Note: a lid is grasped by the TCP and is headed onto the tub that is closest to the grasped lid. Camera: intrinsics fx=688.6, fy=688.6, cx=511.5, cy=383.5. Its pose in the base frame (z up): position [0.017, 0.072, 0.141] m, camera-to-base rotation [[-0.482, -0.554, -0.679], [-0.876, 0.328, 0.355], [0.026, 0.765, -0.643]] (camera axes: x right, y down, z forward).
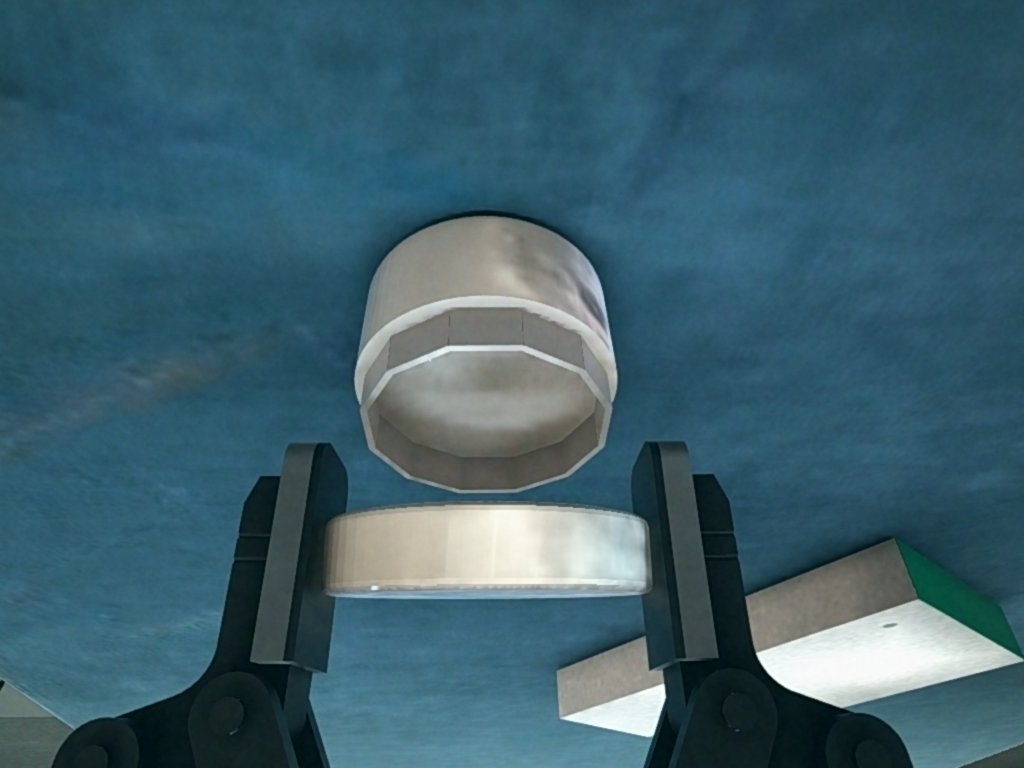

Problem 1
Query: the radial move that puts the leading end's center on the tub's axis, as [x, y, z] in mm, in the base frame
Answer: [-0.6, 0.5, 0.0]
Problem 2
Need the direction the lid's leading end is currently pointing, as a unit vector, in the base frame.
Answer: [0.31, -0.19, -0.93]
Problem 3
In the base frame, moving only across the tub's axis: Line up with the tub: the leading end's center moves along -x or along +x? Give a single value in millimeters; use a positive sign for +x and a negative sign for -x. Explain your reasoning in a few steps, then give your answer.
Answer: Move right ≈ -0.2 mm, along [-0.50, -0.86, 0.00]
Move to the far side ≈ 0.8 mm, along [-0.86, 0.50, 0.00]
x: -0.2 × -0.5 + 0.8 × -0.86 = -0.6 mm
Answer: -0.6
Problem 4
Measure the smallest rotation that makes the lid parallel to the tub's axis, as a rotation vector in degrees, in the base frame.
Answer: [11, 18, 0]
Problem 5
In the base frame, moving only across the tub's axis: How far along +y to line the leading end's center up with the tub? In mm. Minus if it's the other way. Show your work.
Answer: Move right ≈ -0.2 mm, along [-0.50, -0.86, 0.00]
Move to the far side ≈ 0.8 mm, along [-0.86, 0.50, 0.00]
y: -0.2 × -0.86 + 0.8 × 0.5 = 0.6 mm
Answer: +0.6
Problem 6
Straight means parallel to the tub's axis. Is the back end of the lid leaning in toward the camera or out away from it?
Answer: away
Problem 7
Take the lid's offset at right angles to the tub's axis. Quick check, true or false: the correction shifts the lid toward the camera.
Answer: False
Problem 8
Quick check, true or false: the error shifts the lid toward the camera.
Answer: True
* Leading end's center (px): (488, 524)
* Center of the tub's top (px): (487, 429)
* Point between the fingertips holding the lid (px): (488, 469)
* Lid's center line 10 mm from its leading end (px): (488, 580)
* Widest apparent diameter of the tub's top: 251 px
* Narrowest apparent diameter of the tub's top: 149 px
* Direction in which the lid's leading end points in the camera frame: [-0.01, -0.95, 0.32]
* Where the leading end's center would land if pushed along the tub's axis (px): (487, 426)
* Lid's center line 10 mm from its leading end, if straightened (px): (488, 575)
